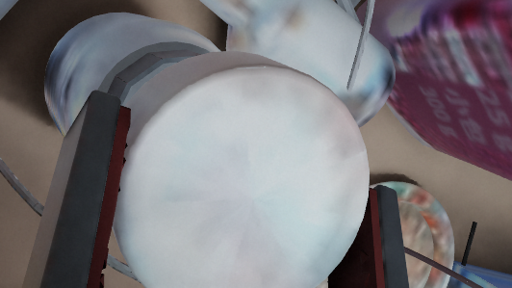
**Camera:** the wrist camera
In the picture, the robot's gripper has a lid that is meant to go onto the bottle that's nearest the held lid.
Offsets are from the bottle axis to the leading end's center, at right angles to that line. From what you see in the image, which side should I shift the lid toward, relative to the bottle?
The right

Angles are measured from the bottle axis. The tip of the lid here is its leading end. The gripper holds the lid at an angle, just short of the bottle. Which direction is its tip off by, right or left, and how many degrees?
Right, 3 degrees

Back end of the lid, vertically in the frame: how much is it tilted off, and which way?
2°, down

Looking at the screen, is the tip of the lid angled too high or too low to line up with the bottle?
Too high

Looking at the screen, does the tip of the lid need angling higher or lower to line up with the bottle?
Lower

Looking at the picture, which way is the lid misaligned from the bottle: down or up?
Up

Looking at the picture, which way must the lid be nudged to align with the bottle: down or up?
Down

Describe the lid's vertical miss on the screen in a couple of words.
Too far up
